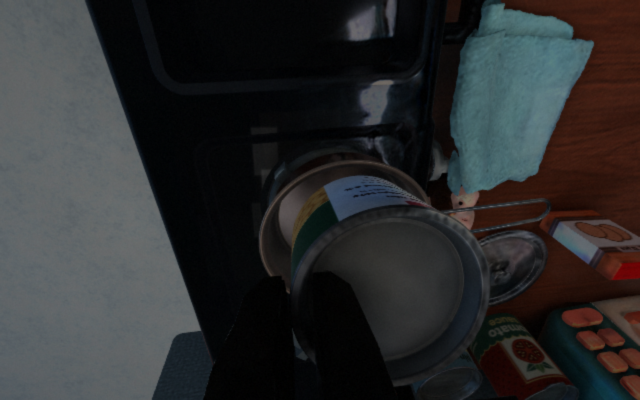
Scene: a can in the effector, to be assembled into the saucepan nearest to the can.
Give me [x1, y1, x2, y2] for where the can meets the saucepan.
[200, 60, 540, 400]
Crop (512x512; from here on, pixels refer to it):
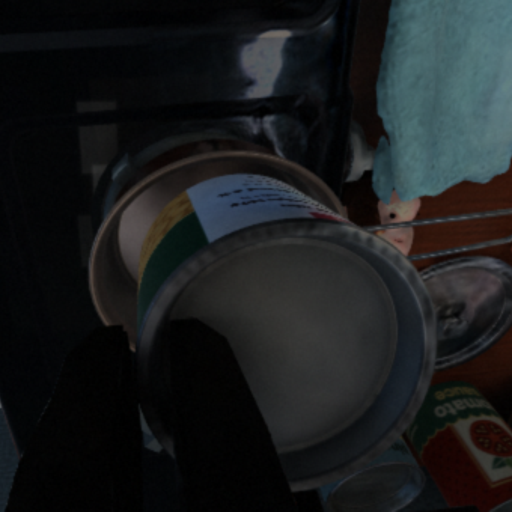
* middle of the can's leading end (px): [238, 270]
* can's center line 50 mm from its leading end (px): [283, 354]
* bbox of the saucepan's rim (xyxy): [98, 159, 343, 363]
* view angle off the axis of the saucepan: 39°
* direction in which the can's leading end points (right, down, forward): [-0.08, -0.25, 0.96]
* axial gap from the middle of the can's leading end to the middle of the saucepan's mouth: 12 mm
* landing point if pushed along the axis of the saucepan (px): [230, 251]
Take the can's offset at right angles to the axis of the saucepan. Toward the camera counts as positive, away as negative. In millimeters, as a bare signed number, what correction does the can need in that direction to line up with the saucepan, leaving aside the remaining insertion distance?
-9
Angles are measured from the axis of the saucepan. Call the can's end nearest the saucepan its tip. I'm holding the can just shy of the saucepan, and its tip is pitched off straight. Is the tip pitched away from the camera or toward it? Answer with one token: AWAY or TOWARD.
AWAY
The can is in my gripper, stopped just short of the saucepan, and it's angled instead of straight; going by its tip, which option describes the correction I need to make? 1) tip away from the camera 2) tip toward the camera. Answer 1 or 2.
2
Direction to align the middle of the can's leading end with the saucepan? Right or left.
left
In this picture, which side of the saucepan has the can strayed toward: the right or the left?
It has strayed toward the right.
